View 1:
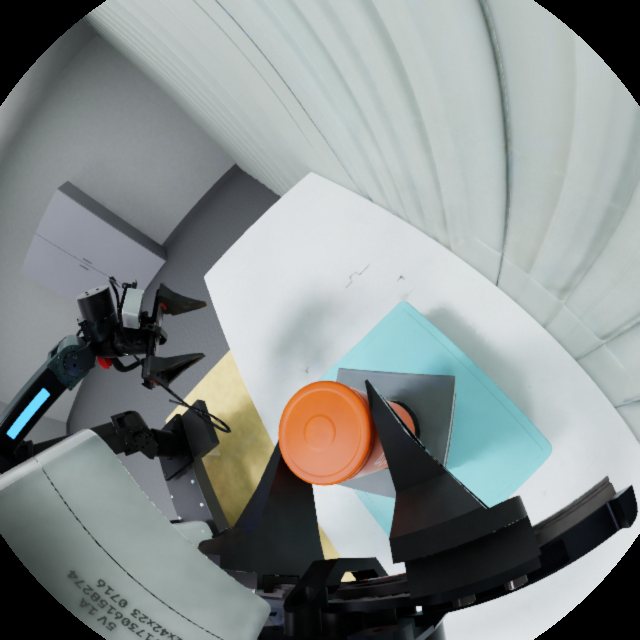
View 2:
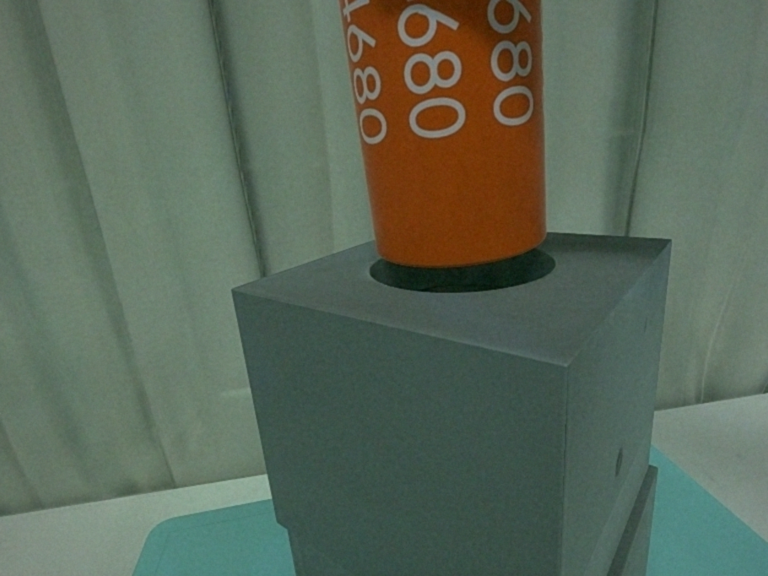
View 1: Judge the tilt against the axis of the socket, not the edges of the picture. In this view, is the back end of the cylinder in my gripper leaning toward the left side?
Yes
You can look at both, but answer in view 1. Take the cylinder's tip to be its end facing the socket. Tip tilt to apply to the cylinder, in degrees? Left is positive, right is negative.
+4.0°
